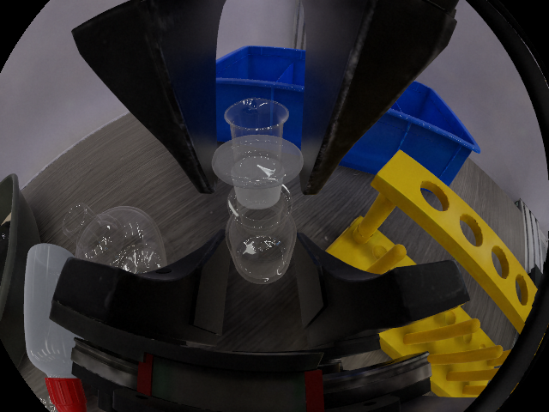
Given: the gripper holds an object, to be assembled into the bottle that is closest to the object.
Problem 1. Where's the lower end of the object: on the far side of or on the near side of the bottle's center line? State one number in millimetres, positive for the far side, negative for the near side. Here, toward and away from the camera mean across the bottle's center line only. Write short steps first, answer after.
Bottom at [258, 193], bottle at [259, 199]
Gap along the axis ≈ 4.0 mm
Pushed straight in, it lands at [258, 198]
Its miss has a component of 0.8 px to the far side
Scale that way ≈ 1.59 px/mm
Offset = 0.8 / 1.59 = 0.5 mm
Final answer: 0.5
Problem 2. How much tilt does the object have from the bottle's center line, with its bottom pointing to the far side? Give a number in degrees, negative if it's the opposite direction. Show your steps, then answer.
If it were straight, the object would be seen about 39° from end-on
It's seen about 49° from end-on
Its rear end leans 49 - 39 = 10° to the far side, so its bottom points to the near side
Final answer: -10
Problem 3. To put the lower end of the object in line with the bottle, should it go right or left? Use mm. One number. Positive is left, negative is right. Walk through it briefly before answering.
Bottom at [258, 193], bottle at [259, 199]
Gap along the axis ≈ 4.0 mm
Pushed straight in, it lands at [258, 198]
Its miss has a component of 1.4 px left
Scale that way ≈ 2.01 px/mm
Offset = 1.4 / 2.01 = 0.7 mm
Final answer: -0.7
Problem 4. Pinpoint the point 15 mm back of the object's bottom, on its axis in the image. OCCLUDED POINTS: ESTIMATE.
[257, 168]
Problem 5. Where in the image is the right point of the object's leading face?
[280, 193]
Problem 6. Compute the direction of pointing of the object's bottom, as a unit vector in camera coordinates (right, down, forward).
[-0.03, 0.71, 0.70]
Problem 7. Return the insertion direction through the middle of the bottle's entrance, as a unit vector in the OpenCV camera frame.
[-0.04, 0.59, 0.81]
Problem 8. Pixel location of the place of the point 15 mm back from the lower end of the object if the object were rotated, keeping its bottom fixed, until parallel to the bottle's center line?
[257, 171]
